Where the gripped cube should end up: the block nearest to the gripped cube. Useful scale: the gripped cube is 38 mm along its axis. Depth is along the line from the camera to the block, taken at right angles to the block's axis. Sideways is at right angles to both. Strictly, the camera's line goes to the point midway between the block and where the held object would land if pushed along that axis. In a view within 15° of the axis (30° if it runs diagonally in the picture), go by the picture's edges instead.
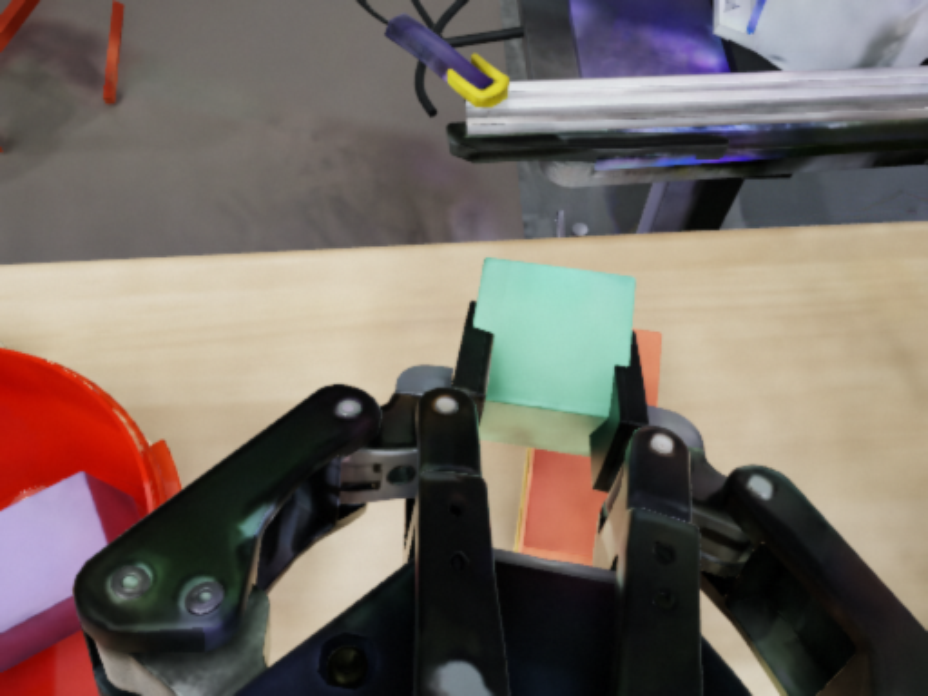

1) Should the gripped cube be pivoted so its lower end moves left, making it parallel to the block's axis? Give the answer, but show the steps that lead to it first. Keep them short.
Lower end at (533, 386)
30 mm back along its center line: (547, 348)
If it were straight, that would be at (542, 339)
The difference has a component of 7.0 px right
At about 4.14 px/mm, that's 7.0 / 4.14 = 1.7 mm
Its rear end leans asin(1.7 / 30) = 3° that way, so its lower end points left
Answer: no
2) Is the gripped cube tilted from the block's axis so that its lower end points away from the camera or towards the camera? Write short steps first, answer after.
If it were straight, the gripped cube would be seen about 23° from end-on
It's seen about 19° from end-on
Its rear end leans 23 - 19 = 4° towards the camera, so its lower end points away from the camera
Answer: away
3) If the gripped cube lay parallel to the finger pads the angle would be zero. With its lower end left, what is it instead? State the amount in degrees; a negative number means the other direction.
-3
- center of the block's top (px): (597, 431)
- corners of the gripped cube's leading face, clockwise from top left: (478, 319), (604, 337), (593, 458), (459, 437)
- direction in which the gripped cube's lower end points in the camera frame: [-0.01, 0.36, 0.93]
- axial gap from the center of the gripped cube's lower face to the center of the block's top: 26.7 mm
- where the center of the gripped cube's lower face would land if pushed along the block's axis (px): (527, 418)
